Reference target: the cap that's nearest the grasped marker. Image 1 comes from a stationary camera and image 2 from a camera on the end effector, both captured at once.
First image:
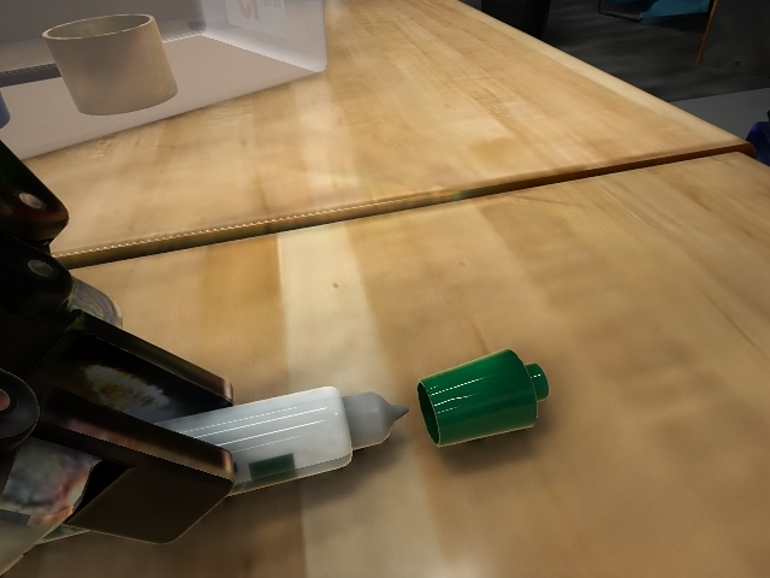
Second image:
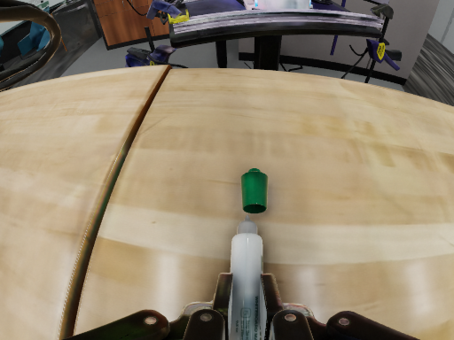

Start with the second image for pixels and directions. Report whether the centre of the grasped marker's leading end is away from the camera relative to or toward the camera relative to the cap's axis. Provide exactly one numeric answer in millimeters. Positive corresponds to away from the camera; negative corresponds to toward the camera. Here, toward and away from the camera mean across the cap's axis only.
+2.1
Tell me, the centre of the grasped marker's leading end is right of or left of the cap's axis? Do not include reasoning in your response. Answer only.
left
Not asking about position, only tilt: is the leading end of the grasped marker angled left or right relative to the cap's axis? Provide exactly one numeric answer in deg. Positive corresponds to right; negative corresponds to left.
0
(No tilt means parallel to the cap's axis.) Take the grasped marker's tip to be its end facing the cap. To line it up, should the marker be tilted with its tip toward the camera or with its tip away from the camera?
Tilt it 5° with its tip toward the camera.
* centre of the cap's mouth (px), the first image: [428, 412]
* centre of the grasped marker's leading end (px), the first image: [408, 408]
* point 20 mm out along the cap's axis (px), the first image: [339, 438]
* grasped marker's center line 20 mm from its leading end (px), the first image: [322, 428]
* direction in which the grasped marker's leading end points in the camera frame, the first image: [0.96, -0.16, 0.23]
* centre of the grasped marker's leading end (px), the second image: [247, 215]
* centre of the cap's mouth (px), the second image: [254, 208]
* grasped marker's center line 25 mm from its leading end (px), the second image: [246, 254]
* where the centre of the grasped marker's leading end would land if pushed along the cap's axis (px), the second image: [247, 210]
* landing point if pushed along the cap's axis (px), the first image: [421, 405]
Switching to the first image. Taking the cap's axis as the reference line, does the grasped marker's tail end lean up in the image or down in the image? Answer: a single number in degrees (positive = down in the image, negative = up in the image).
-3
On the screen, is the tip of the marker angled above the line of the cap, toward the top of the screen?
No
